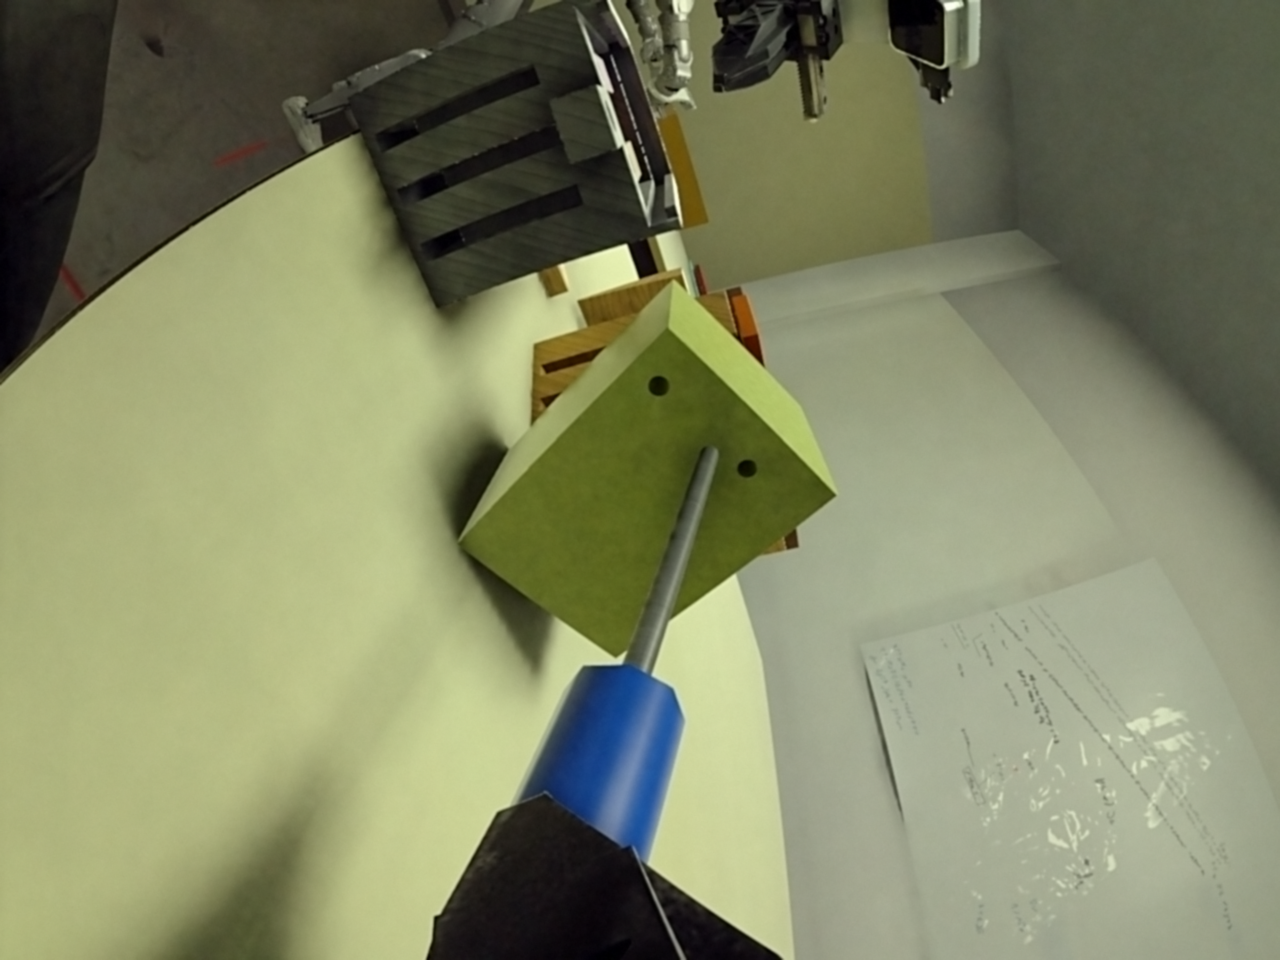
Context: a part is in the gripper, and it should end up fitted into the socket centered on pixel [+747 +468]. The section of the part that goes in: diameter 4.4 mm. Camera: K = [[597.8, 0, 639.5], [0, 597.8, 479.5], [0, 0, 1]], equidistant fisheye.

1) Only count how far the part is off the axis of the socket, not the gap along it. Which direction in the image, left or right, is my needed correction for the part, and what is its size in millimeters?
Right, 8.3 mm
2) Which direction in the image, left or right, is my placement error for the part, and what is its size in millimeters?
Left, 8.3 mm
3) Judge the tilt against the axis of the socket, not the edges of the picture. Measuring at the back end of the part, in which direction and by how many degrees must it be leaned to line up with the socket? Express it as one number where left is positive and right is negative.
-9°
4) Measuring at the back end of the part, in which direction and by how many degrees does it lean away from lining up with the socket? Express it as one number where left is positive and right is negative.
+9°
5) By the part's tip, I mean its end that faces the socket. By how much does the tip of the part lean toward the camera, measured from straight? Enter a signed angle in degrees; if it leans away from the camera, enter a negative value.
-3°
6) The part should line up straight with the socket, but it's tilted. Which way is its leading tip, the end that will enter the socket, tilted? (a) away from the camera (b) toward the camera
a
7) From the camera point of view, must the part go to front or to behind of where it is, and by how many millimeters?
To behind, 7.4 mm
